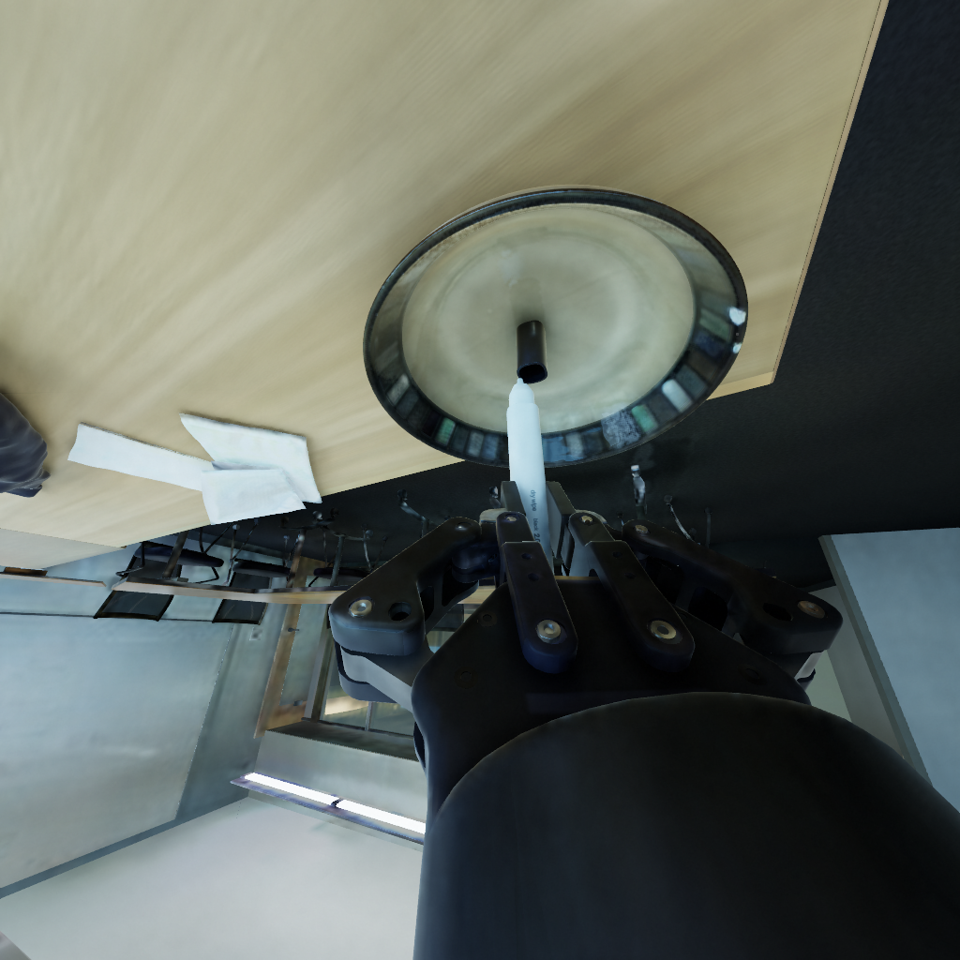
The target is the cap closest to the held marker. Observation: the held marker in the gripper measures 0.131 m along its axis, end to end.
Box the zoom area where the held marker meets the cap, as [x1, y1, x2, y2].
[460, 330, 560, 430]
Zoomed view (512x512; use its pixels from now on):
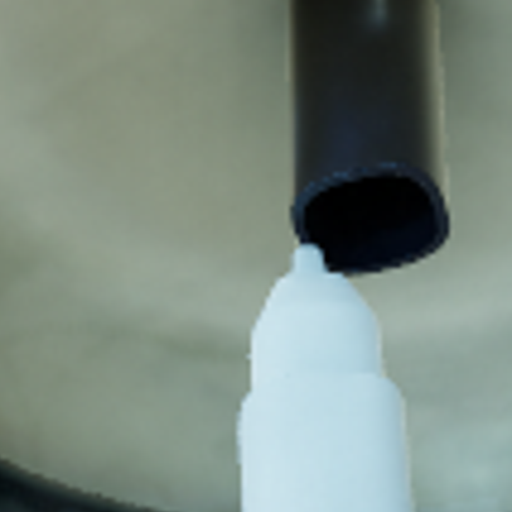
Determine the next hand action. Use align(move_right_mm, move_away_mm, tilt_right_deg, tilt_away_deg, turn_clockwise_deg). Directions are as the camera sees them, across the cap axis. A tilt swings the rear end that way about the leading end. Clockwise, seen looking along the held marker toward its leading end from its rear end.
align(7.6, -0.5, -2, 1, 0)
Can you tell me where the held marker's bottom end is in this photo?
[307, 250]
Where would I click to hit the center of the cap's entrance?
[370, 222]
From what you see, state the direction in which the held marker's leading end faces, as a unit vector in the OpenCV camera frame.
[-0.01, -0.90, 0.43]
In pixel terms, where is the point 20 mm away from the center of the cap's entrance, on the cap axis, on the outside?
[376, 358]
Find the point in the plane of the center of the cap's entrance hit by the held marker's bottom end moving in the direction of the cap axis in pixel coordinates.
[306, 230]
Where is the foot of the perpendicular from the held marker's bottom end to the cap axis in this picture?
[371, 242]
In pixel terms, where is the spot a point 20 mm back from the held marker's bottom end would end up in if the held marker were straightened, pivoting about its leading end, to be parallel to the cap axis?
[310, 388]
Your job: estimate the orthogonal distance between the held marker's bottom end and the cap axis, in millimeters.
7.6 mm
